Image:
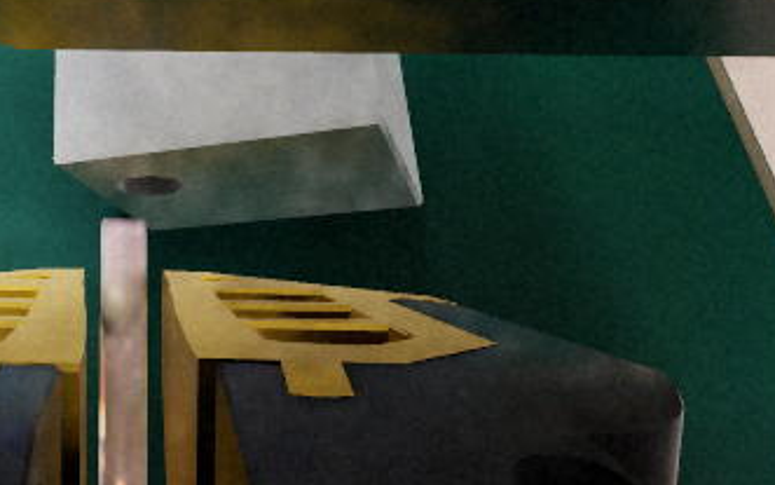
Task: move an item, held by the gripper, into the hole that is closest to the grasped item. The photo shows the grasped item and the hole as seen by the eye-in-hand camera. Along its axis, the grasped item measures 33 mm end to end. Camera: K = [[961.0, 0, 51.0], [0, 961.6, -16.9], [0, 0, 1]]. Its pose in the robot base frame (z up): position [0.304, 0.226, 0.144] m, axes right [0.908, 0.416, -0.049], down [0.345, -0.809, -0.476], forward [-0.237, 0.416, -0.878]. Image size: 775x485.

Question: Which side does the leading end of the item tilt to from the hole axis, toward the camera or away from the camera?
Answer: toward

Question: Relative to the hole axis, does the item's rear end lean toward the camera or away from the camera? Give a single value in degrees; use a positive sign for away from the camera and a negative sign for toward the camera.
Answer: 15

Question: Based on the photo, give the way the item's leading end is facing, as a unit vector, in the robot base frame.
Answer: [-0.37, 0.89, 0.26]

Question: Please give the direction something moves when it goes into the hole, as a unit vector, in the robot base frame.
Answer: [-0.40, 0.92, 0.00]

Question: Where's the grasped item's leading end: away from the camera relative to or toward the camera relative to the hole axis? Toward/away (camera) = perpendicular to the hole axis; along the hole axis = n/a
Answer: toward

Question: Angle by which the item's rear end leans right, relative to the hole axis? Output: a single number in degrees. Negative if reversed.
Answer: -1

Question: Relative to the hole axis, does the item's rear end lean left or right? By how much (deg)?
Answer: left, 1°

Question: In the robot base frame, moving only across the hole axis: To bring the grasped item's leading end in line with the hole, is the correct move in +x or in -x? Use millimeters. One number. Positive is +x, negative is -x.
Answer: 3
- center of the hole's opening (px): (149, 186)
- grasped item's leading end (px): (123, 218)
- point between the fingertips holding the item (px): (123, 307)
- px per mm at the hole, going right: 7.8
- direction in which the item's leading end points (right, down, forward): [0.02, -0.97, 0.23]
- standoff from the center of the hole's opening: 5 mm
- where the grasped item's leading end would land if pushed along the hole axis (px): (123, 180)
